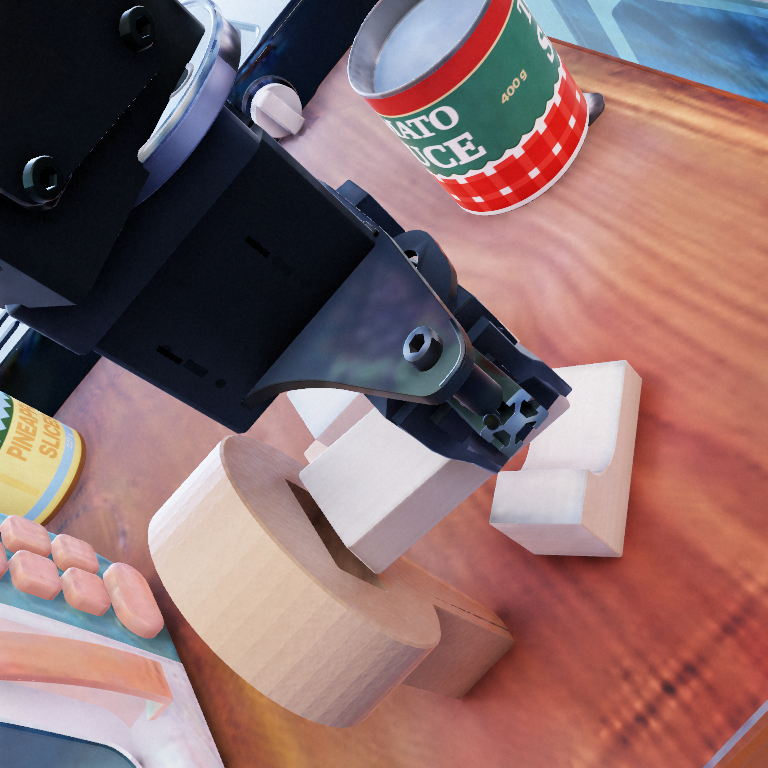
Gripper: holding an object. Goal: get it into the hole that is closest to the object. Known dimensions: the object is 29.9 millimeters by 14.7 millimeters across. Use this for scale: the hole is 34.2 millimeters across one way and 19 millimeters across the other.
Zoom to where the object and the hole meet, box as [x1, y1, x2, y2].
[180, 390, 440, 650]
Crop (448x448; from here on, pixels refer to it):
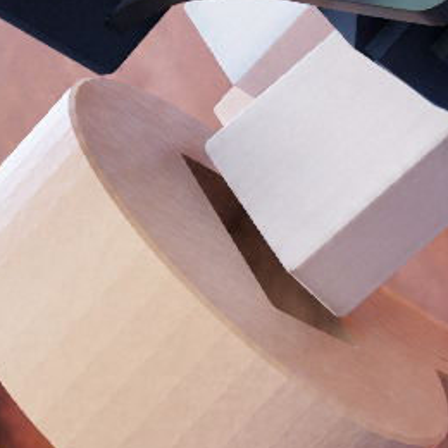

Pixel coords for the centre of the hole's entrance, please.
(266, 247)

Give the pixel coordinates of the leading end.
(268, 231)

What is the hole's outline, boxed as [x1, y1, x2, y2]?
[178, 151, 360, 350]

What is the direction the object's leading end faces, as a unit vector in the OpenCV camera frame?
[-0.76, 0.65, -0.04]

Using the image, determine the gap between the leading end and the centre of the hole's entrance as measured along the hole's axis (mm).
2 mm

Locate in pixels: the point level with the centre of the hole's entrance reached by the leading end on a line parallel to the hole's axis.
(257, 243)

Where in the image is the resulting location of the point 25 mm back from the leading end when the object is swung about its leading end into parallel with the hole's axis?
(388, 101)

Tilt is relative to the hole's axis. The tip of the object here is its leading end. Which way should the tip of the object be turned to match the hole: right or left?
Right

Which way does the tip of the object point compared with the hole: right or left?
Left

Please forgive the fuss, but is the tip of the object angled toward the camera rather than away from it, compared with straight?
Yes

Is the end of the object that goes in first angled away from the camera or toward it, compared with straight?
toward

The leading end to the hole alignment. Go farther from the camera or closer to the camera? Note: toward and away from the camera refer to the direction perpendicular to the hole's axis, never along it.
farther

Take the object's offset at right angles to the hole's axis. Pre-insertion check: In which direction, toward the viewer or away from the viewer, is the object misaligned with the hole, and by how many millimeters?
Toward the viewer, 2 mm

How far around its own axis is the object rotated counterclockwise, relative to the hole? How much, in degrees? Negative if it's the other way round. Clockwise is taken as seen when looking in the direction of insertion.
-1
